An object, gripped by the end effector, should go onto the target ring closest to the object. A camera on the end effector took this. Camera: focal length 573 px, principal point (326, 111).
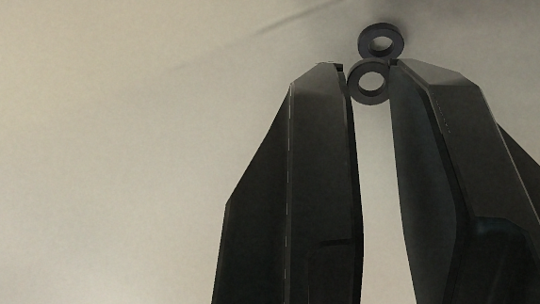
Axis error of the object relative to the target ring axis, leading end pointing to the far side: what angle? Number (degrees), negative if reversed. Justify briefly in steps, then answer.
If it were straight, the object would be seen about 42° from end-on
It's seen about 28° from end-on
Its tail end leans 42 - 28 = 14° to the near side, so its leading end points to the far side
Answer: +14

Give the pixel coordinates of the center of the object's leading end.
(370, 79)

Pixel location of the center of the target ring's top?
(381, 47)

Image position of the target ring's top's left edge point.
(357, 51)

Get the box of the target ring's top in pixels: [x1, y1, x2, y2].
[357, 28, 404, 64]

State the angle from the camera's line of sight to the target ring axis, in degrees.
39°

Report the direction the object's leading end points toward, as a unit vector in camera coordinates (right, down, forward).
[-0.02, -0.51, 0.86]

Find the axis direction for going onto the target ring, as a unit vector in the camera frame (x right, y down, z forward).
[-0.04, -0.70, 0.71]

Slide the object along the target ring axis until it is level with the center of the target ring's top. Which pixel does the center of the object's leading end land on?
(366, 49)

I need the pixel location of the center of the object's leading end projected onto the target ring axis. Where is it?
(386, 76)

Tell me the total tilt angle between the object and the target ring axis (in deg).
14°
